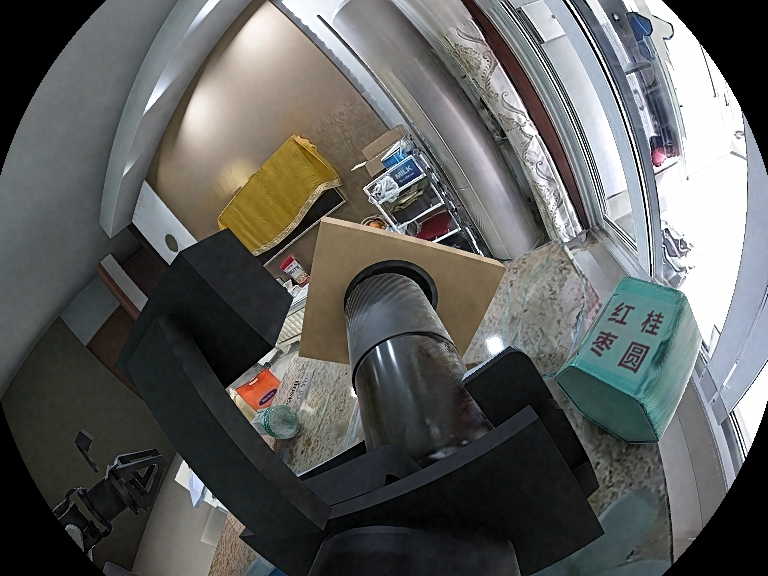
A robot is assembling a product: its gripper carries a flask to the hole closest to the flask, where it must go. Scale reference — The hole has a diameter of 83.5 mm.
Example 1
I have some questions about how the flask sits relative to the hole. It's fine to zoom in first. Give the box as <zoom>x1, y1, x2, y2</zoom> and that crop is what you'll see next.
<zoom>200, 230, 540, 570</zoom>
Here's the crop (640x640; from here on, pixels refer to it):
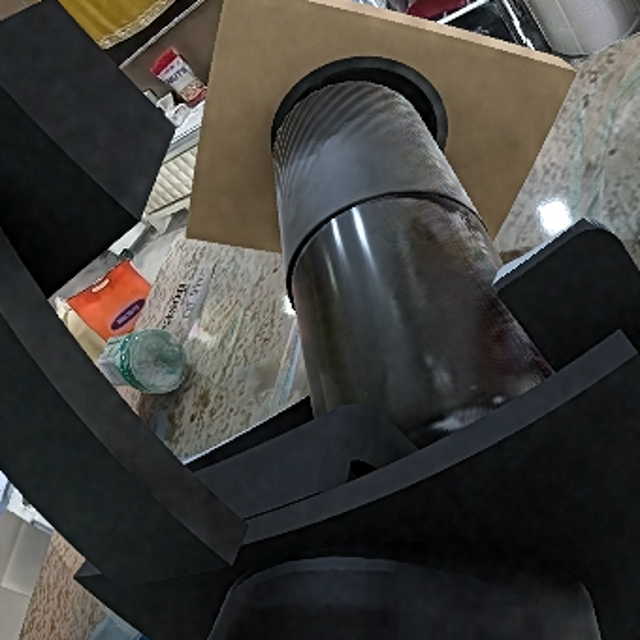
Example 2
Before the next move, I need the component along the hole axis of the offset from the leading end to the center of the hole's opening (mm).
10.8 mm
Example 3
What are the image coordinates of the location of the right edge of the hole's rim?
(437, 120)
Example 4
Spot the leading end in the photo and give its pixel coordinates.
(351, 153)
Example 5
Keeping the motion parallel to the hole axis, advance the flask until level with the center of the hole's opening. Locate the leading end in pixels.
(348, 142)
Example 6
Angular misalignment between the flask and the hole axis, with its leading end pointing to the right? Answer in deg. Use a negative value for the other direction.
-3
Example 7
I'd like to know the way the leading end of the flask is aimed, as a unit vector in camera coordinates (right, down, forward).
[-0.15, -0.41, 0.90]
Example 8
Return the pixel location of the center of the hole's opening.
(361, 140)
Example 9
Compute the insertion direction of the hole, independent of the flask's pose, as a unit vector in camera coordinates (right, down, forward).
[-0.11, -0.46, 0.88]
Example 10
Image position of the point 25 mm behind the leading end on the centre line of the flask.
(359, 179)
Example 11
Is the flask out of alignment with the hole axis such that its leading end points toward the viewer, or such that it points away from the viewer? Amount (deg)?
away, 2°
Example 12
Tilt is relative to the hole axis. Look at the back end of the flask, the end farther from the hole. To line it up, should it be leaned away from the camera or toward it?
Away
